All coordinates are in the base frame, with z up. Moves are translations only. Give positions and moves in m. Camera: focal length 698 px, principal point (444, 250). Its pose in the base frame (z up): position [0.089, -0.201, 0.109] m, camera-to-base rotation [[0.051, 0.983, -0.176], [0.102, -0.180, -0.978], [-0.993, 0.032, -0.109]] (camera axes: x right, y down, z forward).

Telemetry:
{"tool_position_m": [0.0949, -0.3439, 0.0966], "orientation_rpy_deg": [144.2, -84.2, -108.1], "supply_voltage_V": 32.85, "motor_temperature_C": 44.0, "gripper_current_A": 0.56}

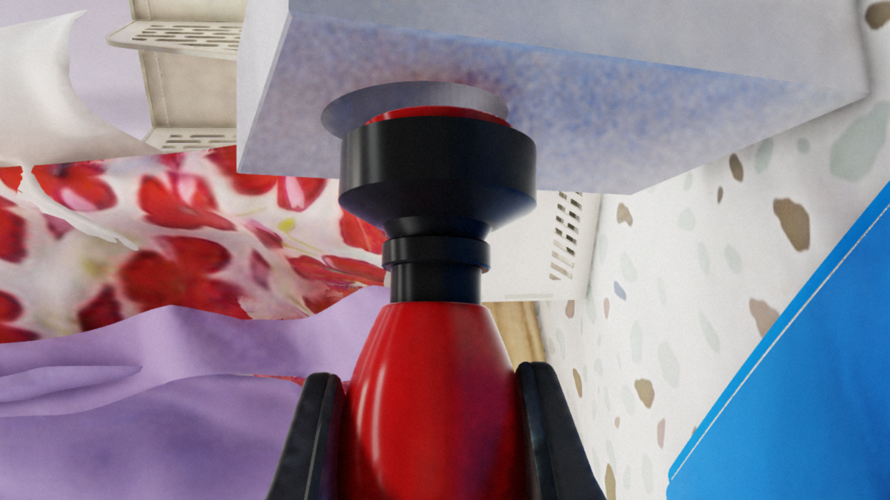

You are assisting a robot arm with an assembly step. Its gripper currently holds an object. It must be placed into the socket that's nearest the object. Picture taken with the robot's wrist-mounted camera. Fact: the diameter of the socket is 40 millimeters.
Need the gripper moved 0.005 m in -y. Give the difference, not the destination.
[0.0000, -0.0050, 0.0000]
